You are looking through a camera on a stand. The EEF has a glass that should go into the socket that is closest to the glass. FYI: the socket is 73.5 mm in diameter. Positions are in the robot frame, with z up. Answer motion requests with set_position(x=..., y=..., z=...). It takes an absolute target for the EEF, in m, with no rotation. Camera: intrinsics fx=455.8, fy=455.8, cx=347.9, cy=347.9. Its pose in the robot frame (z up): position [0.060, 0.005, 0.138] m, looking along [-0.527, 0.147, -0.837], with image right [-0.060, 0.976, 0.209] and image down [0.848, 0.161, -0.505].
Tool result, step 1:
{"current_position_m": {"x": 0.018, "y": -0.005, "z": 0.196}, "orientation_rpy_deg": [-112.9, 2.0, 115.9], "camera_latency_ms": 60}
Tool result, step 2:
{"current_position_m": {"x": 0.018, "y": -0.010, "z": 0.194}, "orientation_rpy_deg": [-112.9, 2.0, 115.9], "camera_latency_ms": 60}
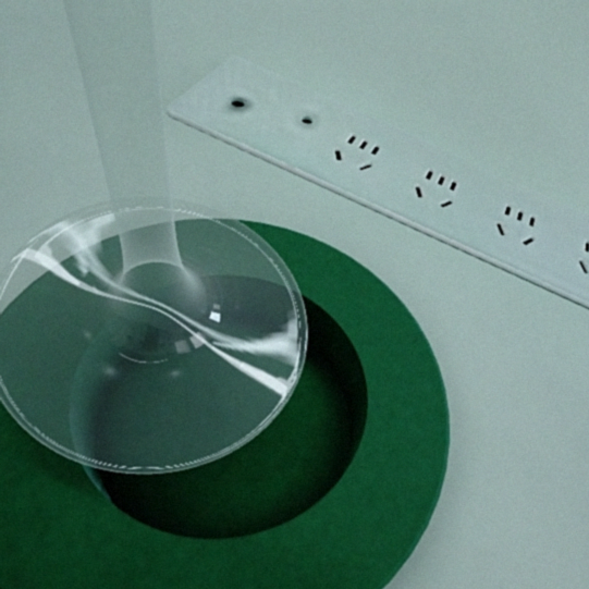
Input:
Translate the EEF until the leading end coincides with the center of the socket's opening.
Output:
set_position(x=0.024, y=0.006, z=0.179)
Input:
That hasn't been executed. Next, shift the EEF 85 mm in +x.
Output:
set_position(x=0.103, y=-0.010, z=0.194)
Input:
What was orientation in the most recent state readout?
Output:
[-112.9, 2.0, 115.9]
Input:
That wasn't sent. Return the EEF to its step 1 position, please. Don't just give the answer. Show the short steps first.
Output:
Now at {"x": 0.018, "y": -0.010, "z": 0.194}
Move by {"x": 0.000, "y": 0.005, "z": 0.002}
x: 0.018 + 0.000 = 0.018
y: -0.010 + 0.005 = -0.005
z: 0.194 + 0.002 = 0.196
Final answer: set_position(x=0.018, y=-0.005, z=0.196)
